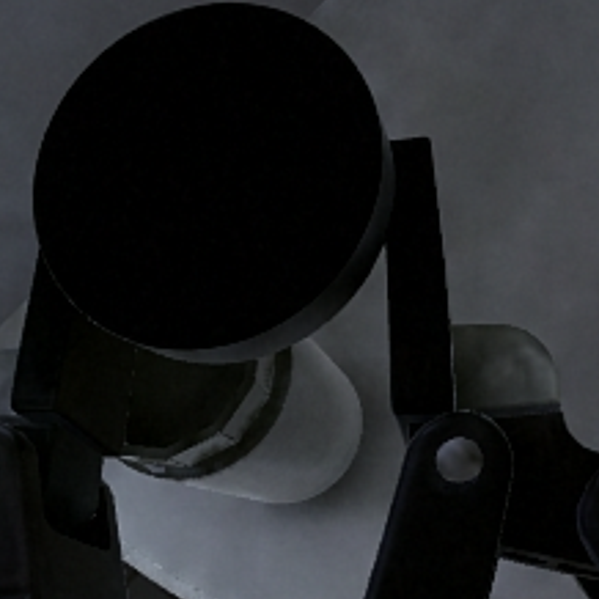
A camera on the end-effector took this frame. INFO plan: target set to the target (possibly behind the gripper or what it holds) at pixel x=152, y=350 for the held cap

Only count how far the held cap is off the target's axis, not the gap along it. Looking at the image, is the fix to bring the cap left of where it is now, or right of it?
The fix is to bring it left.

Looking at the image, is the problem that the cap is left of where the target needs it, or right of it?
It's right of it.

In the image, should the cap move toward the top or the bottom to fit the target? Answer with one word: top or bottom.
bottom

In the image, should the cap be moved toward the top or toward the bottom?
Bottom

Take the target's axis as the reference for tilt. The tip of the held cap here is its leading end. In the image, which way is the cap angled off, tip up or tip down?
Tip up

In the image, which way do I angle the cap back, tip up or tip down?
Tip down

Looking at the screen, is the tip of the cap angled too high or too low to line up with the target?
Too high
